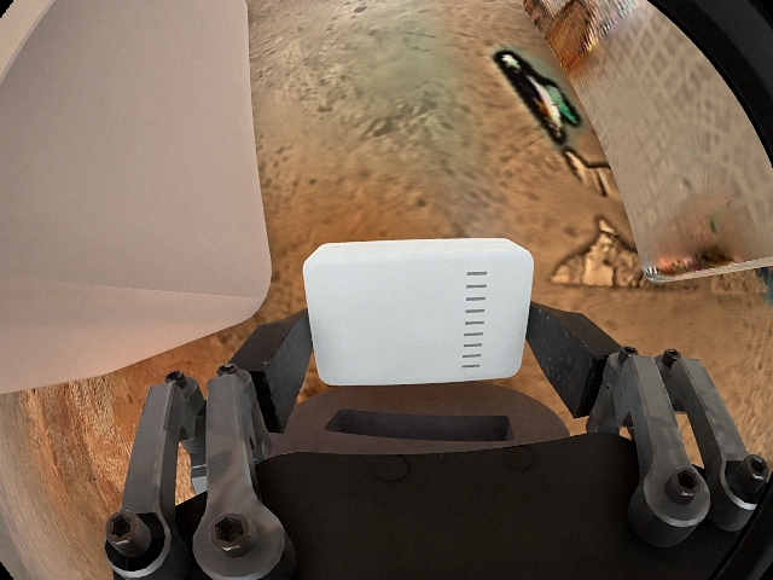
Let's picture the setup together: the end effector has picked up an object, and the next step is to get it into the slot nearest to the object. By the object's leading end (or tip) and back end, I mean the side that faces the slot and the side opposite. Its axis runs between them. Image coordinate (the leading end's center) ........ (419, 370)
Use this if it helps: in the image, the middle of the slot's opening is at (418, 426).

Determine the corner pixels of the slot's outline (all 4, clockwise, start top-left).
(340, 408), (508, 415), (515, 441), (321, 430)

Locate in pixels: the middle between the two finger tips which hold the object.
(417, 303)

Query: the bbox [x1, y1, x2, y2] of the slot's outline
[321, 408, 515, 441]

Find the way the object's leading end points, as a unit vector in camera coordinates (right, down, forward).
[0.04, 0.94, 0.33]

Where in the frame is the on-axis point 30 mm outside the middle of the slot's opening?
(418, 362)

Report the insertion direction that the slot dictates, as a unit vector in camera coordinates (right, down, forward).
[0.03, 1.00, 0.08]

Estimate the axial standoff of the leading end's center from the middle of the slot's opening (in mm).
26.7

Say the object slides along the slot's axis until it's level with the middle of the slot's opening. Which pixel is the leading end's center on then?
(419, 426)

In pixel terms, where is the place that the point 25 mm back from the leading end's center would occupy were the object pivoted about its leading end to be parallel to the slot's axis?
(419, 310)

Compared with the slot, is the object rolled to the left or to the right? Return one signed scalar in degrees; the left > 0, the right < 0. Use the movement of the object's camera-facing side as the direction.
-10.9

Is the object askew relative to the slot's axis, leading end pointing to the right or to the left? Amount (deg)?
0.5° left

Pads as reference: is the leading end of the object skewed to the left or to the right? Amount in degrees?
0.0°

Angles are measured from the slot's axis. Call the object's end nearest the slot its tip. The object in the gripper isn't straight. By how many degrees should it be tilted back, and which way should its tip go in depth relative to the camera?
14.7°, tip toward the camera

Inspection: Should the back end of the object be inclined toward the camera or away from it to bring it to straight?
The back end should be inclined 14.7° away from the camera.
